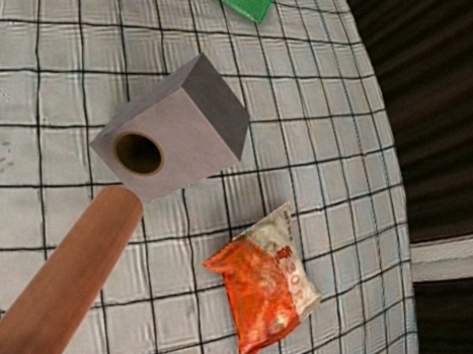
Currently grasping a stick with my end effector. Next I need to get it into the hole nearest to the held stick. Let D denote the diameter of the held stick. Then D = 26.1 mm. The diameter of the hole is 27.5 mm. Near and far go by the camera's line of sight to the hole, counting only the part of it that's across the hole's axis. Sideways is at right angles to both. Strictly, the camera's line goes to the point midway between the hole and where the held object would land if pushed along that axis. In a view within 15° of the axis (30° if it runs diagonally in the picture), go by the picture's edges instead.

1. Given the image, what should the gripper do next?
Swing the stick's rear end 3° farther from the camera, pivoting on its leading end. Shift the stick 6.5 mm left and 8.7 mm closer to the camera. Then guide it straight in.
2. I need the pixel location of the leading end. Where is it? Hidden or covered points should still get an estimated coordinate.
[120, 204]
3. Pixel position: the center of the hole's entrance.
[138, 154]
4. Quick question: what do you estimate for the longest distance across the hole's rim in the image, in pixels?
48
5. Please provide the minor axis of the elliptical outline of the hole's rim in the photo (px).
36
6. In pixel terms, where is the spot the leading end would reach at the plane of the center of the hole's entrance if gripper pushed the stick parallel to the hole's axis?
[141, 169]
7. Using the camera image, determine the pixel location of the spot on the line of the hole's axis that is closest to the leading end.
[115, 188]
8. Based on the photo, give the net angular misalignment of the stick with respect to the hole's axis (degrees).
3
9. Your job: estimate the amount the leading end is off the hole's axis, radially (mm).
10.8
